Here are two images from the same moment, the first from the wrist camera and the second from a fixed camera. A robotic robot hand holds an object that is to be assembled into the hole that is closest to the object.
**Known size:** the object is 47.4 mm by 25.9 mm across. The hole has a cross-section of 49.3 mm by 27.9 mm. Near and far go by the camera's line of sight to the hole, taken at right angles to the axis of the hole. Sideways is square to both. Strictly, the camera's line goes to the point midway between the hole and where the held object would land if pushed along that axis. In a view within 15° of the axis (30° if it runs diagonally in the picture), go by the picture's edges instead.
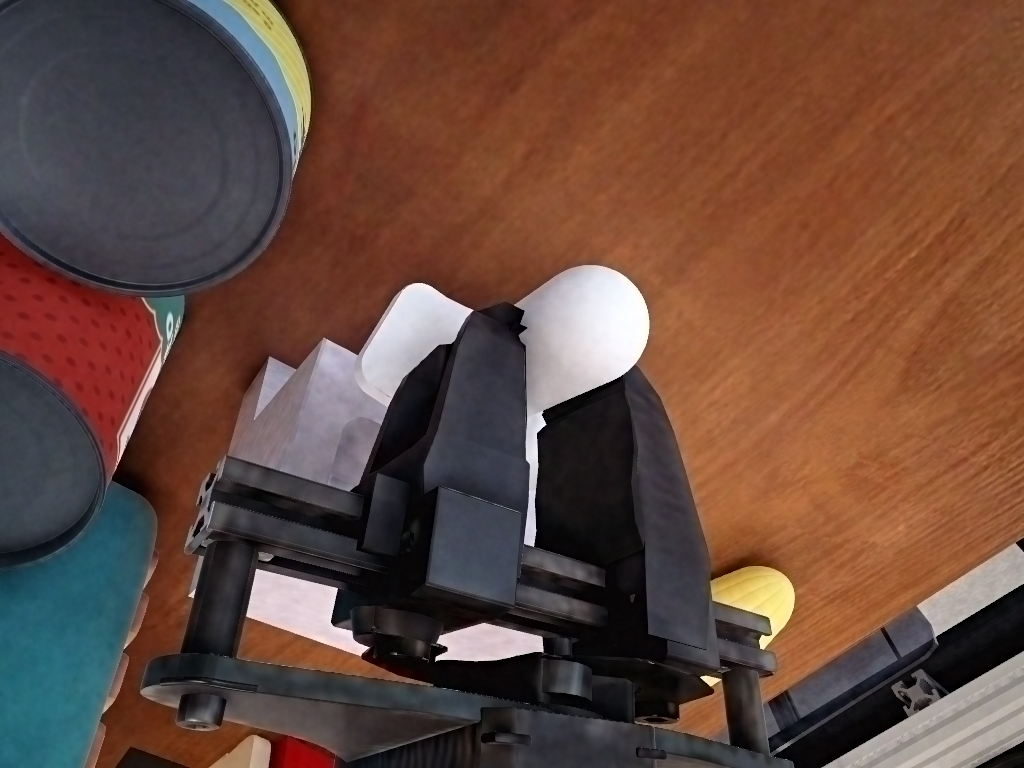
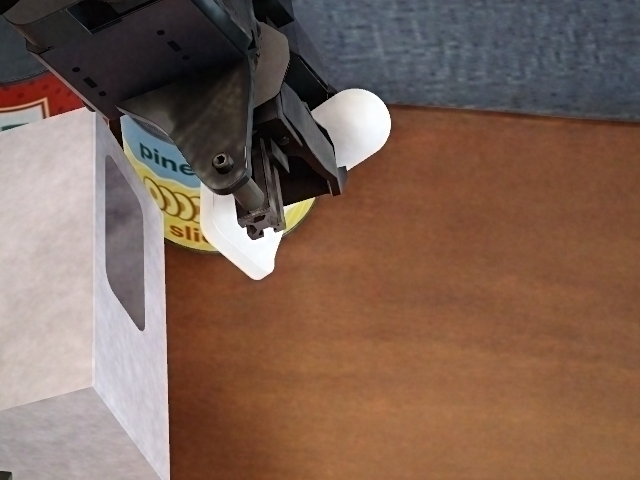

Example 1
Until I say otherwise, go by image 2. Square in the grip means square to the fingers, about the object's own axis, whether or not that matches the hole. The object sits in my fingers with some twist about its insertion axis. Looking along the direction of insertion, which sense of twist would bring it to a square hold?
Counterclockwise

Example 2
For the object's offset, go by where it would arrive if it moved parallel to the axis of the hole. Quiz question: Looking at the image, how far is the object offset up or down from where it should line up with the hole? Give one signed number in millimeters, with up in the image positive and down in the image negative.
+1.5 mm

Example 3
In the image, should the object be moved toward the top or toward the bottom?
Bottom

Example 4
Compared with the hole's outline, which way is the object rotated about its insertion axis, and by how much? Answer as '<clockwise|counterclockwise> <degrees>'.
clockwise 9

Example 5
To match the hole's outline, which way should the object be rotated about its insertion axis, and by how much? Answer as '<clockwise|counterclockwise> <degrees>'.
counterclockwise 9

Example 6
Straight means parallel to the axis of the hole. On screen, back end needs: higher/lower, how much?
Lower, 17°

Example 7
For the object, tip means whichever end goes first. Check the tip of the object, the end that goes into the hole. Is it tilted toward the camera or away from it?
Away from it

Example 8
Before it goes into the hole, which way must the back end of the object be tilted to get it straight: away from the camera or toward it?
The back end must be tilted 13° away from the camera.

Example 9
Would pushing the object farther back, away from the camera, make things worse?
Yes
